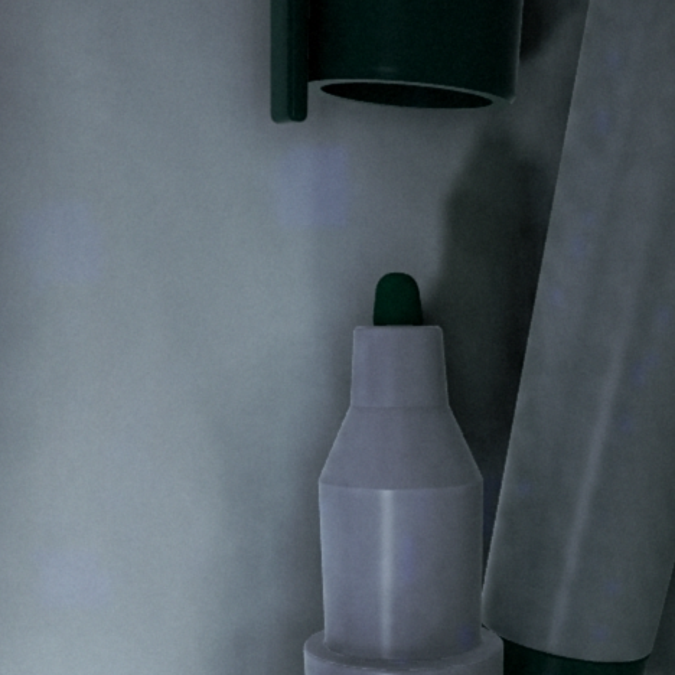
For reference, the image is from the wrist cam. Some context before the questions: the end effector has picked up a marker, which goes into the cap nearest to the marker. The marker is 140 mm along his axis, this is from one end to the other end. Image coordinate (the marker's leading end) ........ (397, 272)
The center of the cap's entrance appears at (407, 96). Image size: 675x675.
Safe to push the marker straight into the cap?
Not yet. Swing the marker's back end 4 deg left and 5 deg farther from the camera, pivoting on its leading end. Move the marker 7.7 mm farther from the camera. Then slide it straight in.
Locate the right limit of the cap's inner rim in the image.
(493, 103)
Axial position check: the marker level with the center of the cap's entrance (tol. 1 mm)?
no
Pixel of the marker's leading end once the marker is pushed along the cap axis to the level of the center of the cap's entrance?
(404, 82)
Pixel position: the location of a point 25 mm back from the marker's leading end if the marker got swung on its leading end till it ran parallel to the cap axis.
(384, 578)
